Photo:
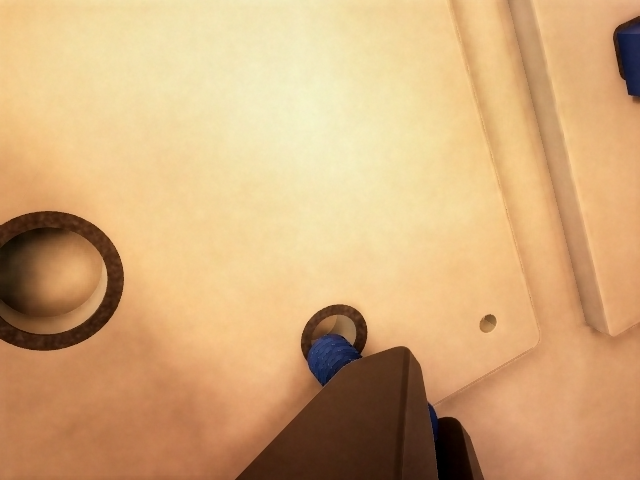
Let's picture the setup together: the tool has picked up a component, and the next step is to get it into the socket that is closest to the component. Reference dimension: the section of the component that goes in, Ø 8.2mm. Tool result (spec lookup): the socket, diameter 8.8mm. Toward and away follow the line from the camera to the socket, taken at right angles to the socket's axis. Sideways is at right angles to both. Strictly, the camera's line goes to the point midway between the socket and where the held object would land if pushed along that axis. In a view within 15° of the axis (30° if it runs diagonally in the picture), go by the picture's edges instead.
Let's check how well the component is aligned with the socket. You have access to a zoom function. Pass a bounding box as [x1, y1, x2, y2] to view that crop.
[260, 290, 390, 420]
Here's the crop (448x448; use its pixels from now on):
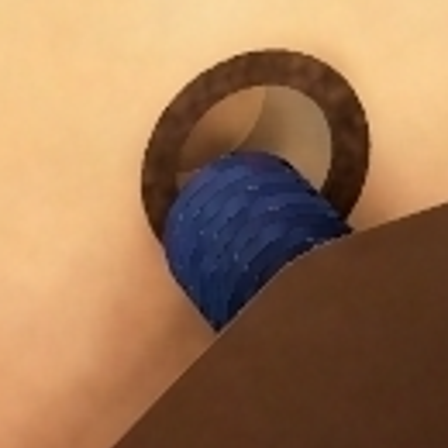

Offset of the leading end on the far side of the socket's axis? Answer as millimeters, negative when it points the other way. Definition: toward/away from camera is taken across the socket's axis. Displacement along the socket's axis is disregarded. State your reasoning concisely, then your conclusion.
Leading end at [235, 223], socket at [257, 166]
Gap along the axis ≈ 2.3 mm
Pushed straight in, it lands at [219, 205]
Its miss has a component of 1.8 px farther from the camera
Scale that way ≈ 16.64 px/mm
Offset = 1.8 / 16.64 = 0.1 mm
So: 0.1

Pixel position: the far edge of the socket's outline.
[307, 219]

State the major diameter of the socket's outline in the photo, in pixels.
173 px

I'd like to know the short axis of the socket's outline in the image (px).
146 px

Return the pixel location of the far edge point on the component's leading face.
[283, 272]

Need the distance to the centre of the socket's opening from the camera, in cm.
13.6 cm

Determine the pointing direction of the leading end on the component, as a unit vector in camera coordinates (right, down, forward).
[-0.35, -0.29, 0.89]

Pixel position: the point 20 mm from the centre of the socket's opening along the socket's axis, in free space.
[425, 337]
